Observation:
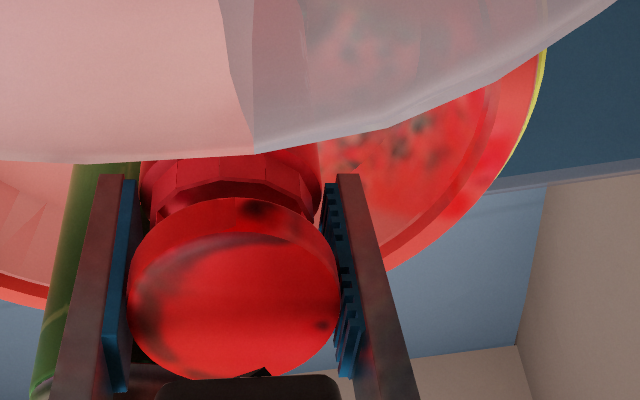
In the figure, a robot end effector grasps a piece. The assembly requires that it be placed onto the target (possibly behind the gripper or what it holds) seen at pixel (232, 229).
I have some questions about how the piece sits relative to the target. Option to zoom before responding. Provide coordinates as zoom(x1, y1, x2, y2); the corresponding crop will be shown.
zoom(90, 110, 370, 390)
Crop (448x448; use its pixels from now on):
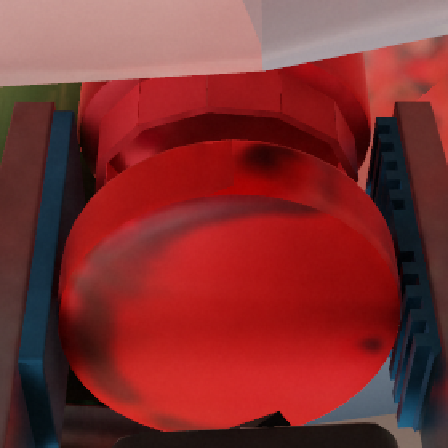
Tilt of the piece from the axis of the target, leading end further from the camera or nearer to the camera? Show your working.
Leading end at (231, 270)
10 mm back along its center line: (232, 319)
If it were straight, that would be at (232, 331)
The difference has a component of 9.9 px nearer to the camera
At about 3.55 px/mm, that's 9.9 / 3.55 = 2.8 mm
Its back end leans asin(2.8 / 10) = 16° that way, so its leading end points further from the camera
Final answer: further
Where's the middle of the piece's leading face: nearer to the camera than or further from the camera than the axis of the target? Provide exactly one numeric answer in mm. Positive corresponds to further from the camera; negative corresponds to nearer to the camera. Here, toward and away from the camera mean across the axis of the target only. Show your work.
Leading end at (231, 270), target at (227, 191)
Gap along the axis ≈ 16.9 mm
Pushed straight on, it lands at (231, 177)
Its miss has a component of 14.0 px nearer to the camera
Scale that way ≈ 3.8 px/mm
Offset = 14.0 / 3.8 = 3.7 mm
Final answer: -3.7
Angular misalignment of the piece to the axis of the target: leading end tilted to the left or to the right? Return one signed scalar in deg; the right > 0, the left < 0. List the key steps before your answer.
Leading end at (231, 270)
10 mm back along its center line: (232, 319)
If it were straight, that would be at (232, 331)
The difference has a component of 0.8 px to the right
At about 7.28 px/mm, that's 0.8 / 7.28 = 0.1 mm
Its back end leans asin(0.1 / 10) = 1° that way, so its leading end points to the left
Final answer: -1
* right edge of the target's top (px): (357, 190)
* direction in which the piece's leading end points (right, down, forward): [-0.12, -0.58, 0.81]
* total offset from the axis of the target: 3.7 mm
